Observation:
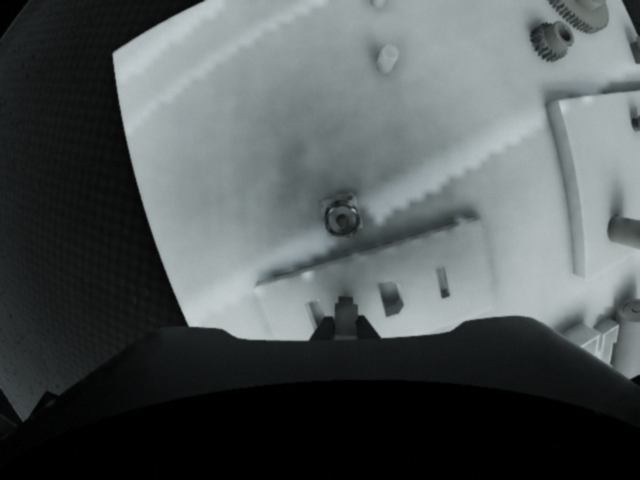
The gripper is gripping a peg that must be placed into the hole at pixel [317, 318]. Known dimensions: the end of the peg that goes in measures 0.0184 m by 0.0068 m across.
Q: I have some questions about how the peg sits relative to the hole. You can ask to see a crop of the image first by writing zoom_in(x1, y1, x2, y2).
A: zoom_in(260, 240, 390, 370)
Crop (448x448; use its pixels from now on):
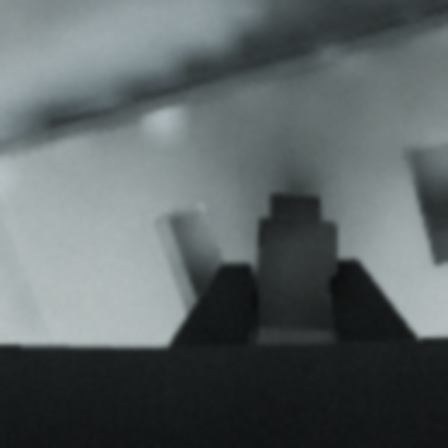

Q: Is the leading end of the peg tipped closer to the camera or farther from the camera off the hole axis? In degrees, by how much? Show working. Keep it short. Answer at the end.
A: If it were straight, the peg would be seen about 24° from end-on
It's seen about 31° from end-on
Its back end leans 31 - 24 = 7° farther from the camera, so its leading end points closer to the camera
=> closer, 7°

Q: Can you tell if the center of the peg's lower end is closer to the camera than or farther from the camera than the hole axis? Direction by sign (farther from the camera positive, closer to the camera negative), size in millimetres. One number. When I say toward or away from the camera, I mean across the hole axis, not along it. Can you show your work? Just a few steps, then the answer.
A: Leading end at x=289, y=252, hole at x=199, y=271
Gap along the axis ≈ 1.5 mm
Pushed straight in, it lands at x=289, y=248
Its miss has a component of 25.9 px closer to the camera
Scale that way ≈ 6.38 px/mm
Offset = 25.9 / 6.38 = 4.1 mm
=> -4.1

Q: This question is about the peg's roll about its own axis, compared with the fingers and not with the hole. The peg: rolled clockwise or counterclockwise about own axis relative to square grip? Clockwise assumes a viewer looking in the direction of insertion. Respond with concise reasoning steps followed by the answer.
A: Across its leading end, its midline runs from x=265, y=251 to x=313, y=254
Square in the fingers, that would run from x=265, y=253 to x=313, y=251
So it's rolled about 6° clockwise
=> clockwise

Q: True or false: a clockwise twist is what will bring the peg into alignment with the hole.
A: False

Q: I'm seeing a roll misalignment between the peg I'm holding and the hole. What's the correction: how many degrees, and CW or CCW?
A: 21° CCW
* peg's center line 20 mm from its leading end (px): x=292, y=335
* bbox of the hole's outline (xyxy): [152, 203, 244, 335]
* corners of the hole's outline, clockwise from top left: x=152, y=217, x=203, y=203, x=244, y=323, x=194, y=335
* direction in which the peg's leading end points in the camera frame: [0.05, -0.30, 0.95]
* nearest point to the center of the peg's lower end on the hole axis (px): x=198, y=276
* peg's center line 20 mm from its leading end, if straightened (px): x=293, y=318
